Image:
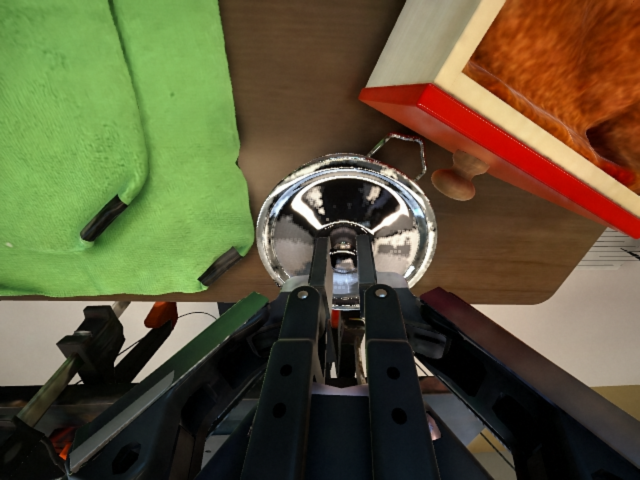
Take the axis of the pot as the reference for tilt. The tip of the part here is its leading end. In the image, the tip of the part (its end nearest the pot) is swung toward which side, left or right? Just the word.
right
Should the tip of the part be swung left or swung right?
It should be swung left.
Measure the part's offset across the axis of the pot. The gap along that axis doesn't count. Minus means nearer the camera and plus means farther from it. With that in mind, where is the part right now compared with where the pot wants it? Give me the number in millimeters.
-6.1 mm
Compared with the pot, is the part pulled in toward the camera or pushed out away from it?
Pulled in
